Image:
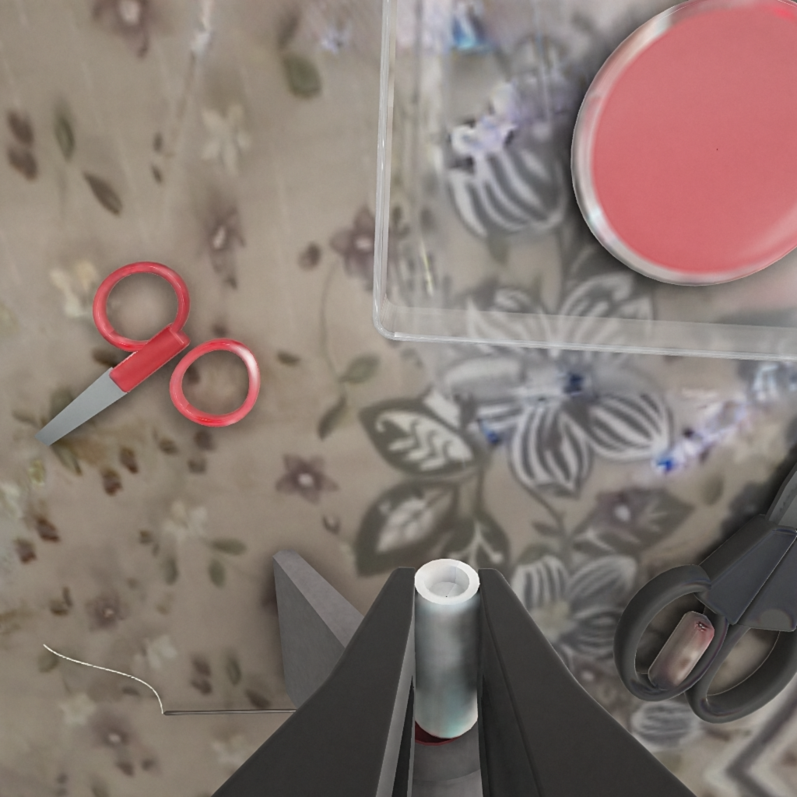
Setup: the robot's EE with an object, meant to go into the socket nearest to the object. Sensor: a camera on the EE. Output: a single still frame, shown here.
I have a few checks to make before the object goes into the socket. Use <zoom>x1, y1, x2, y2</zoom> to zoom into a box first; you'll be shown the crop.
<zoom>320, 467, 650, 797</zoom>
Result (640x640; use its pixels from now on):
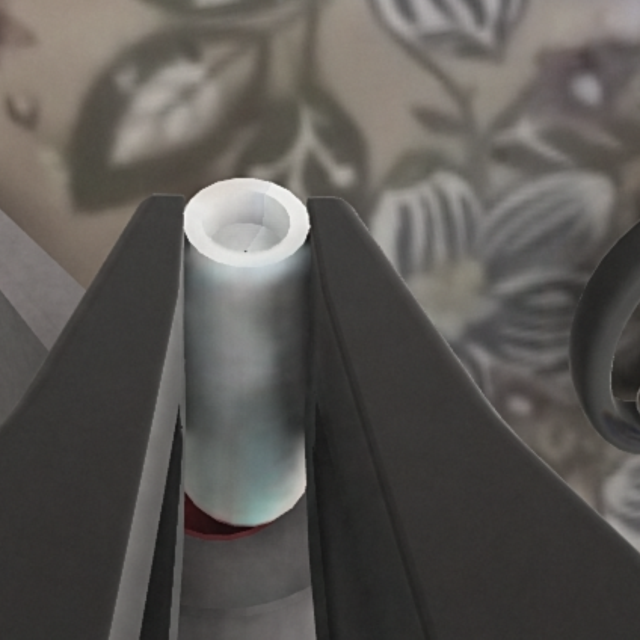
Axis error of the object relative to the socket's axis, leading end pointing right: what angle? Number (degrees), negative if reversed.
0
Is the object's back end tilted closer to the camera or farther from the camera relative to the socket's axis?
closer
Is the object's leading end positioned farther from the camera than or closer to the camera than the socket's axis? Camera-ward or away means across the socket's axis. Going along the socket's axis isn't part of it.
closer
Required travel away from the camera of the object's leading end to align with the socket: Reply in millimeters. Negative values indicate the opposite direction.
2.0
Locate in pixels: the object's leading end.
(243, 477)
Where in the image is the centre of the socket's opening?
(217, 479)
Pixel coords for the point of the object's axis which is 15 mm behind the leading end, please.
(244, 349)
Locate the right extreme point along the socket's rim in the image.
(286, 480)
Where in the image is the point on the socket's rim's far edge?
(218, 427)
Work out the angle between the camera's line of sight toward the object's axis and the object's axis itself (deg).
37
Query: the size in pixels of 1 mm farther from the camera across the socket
9.2
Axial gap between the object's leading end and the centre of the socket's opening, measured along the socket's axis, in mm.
2.4 mm
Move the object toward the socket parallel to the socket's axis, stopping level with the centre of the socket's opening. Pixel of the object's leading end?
(242, 498)
